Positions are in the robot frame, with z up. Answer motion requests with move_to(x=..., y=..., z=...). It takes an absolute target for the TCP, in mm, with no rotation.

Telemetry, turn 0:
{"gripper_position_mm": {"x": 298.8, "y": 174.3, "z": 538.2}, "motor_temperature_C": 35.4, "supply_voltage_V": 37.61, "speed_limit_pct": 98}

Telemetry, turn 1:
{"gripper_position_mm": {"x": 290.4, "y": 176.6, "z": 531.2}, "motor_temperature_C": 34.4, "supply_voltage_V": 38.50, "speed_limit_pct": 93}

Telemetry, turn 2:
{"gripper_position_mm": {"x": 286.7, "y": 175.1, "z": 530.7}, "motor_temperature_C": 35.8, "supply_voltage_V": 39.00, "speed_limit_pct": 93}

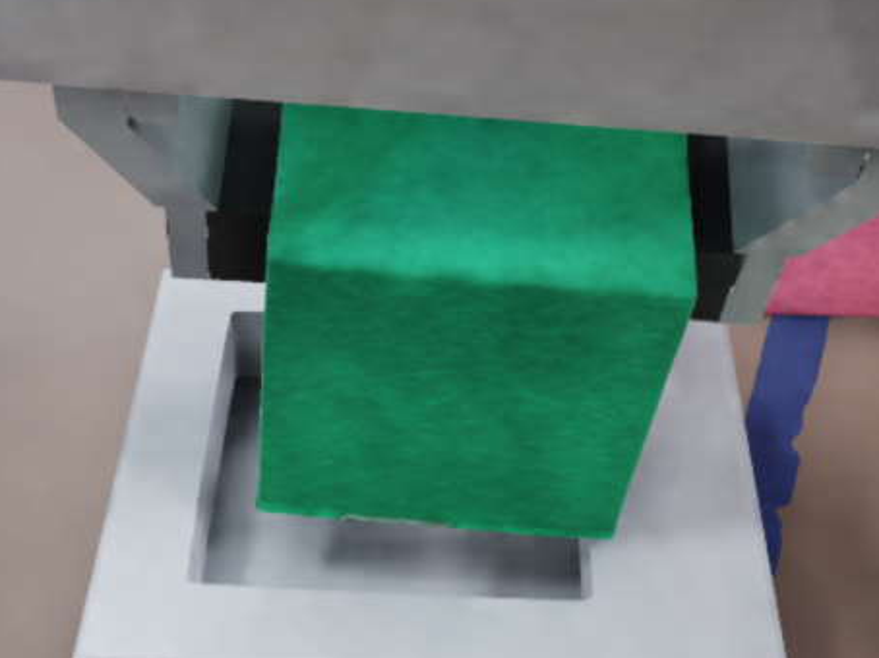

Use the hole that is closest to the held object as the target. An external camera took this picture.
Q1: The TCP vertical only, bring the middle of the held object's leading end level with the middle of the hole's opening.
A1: move_to(x=286.7, y=175.1, z=522.7)

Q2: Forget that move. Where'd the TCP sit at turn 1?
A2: {"x": 290.4, "y": 176.6, "z": 531.2}

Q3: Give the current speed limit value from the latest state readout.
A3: 93%

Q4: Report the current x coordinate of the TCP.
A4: 286.7 mm
